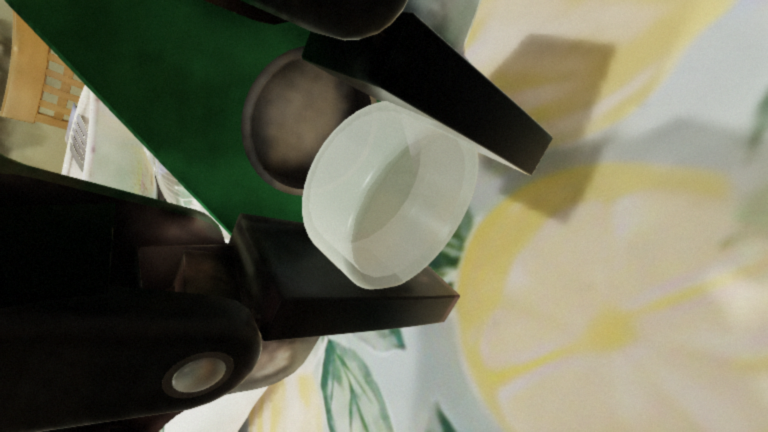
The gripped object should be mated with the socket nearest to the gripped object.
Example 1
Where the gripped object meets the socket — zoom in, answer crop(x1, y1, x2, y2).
crop(110, 0, 480, 370)
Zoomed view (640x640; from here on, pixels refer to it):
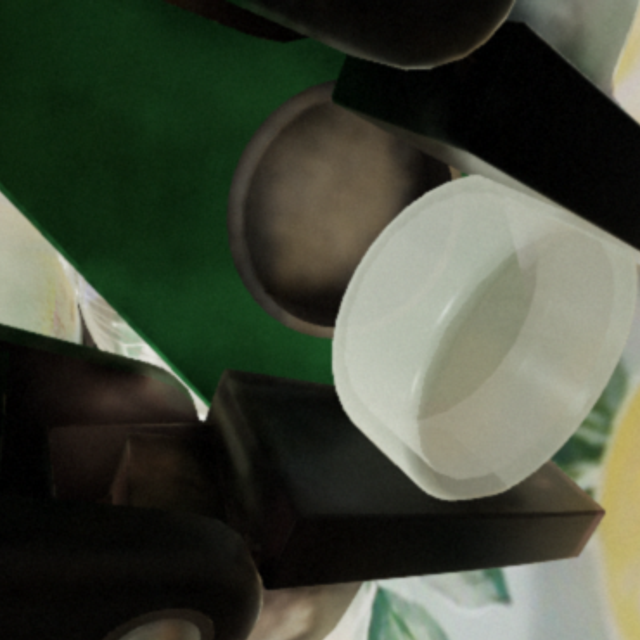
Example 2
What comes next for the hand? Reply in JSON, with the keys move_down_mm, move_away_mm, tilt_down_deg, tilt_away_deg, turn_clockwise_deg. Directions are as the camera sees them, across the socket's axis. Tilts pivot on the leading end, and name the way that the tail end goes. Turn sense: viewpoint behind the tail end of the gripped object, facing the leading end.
{"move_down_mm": -3.4, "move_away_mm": 3.5, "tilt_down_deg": 1, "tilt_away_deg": -5, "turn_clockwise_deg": 0}
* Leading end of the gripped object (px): (452, 316)
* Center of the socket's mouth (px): (360, 221)
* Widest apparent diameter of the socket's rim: 237 px
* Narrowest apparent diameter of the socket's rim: 208 px
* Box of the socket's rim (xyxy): [242, 94, 453, 327]
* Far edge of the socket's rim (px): (434, 271)
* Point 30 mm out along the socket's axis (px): (506, 310)
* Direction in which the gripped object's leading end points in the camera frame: [-0.67, -0.48, 0.57]
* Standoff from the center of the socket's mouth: 27.6 mm
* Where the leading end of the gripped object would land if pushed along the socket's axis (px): (327, 231)
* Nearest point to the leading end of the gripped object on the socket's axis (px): (490, 300)
